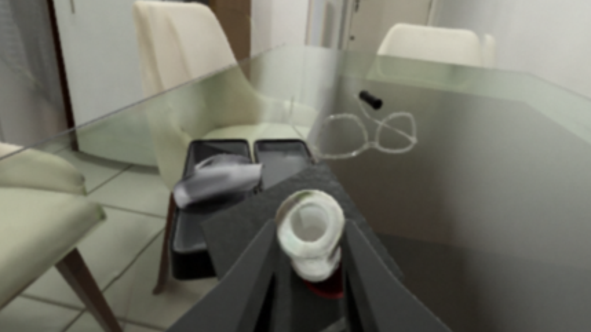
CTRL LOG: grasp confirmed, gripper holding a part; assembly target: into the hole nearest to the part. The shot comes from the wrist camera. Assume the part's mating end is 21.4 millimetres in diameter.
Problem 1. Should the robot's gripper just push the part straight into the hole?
Not yet. Swing the part's tail end 8° farther from the camera, pivoting on its leading end. Shift the part 7.0 mm right and 2.7 mm closer to the camera. Then slide it straight in.
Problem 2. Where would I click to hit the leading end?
(315, 254)
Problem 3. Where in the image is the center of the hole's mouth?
(332, 259)
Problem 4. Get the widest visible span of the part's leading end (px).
53
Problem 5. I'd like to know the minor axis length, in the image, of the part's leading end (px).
50
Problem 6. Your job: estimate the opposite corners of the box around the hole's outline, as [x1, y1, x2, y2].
[301, 228, 364, 293]
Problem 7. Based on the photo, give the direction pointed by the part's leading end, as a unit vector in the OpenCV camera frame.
[0.05, 0.52, 0.86]
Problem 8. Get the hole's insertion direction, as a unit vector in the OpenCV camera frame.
[0.08, 0.62, 0.78]
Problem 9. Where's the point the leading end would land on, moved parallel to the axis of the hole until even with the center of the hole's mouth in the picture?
(315, 256)
